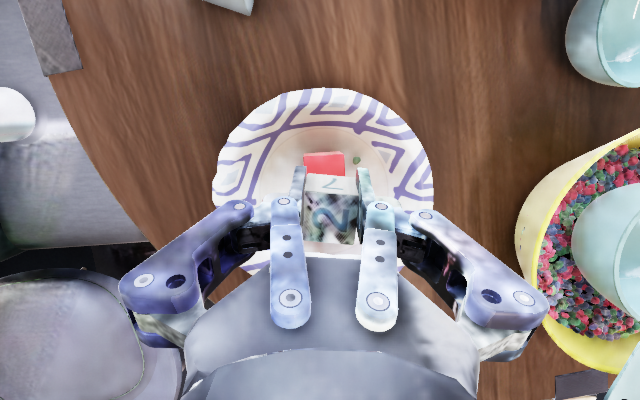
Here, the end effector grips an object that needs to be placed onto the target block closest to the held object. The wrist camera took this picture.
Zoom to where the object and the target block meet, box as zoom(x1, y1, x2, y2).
zoom(290, 90, 460, 260)
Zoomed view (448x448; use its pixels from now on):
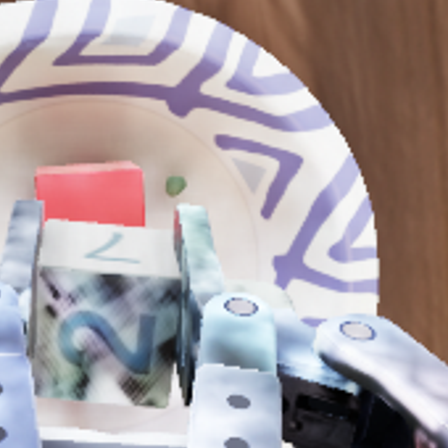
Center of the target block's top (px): x=95, y=284
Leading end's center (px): x=104, y=283
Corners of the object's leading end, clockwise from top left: x=45, y=217, x=177, y=229, x=160, y=346, x=36, y=335
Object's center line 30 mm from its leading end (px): x=103, y=341
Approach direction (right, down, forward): [-0.05, -0.21, 0.98]
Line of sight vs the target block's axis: 13 degrees
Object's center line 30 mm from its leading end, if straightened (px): x=116, y=315
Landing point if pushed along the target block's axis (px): x=98, y=265

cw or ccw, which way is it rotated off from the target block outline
cw

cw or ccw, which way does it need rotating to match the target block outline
ccw

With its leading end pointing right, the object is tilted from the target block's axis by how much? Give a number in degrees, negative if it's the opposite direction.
4

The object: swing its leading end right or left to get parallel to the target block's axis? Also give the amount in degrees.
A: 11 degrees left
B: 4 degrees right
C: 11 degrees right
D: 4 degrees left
D

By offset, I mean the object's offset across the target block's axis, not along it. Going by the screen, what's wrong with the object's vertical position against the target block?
It's high

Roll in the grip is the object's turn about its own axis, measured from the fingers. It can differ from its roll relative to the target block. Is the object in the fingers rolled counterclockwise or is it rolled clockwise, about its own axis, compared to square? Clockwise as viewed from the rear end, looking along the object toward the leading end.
Clockwise

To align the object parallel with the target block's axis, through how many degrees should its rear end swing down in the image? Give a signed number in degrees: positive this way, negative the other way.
-11

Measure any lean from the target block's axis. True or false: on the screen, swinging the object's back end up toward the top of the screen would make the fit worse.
False
